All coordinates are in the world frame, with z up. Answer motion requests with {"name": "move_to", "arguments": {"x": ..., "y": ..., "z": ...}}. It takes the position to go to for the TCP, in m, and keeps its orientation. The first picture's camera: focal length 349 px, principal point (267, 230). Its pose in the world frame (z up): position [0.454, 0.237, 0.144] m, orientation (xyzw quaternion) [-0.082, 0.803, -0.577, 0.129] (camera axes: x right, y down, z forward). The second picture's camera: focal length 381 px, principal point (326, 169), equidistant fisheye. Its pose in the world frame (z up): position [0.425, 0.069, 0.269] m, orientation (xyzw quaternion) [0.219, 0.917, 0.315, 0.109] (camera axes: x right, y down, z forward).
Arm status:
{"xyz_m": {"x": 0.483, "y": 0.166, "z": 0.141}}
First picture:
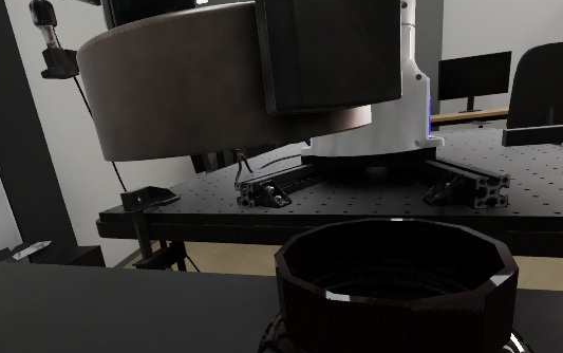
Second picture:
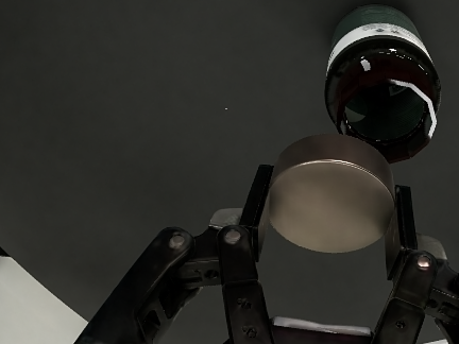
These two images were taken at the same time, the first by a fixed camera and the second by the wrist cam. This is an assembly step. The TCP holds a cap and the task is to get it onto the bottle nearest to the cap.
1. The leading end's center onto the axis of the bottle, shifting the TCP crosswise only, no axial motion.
{"name": "move_to", "arguments": {"x": 0.454, "y": 0.164, "z": 0.141}}
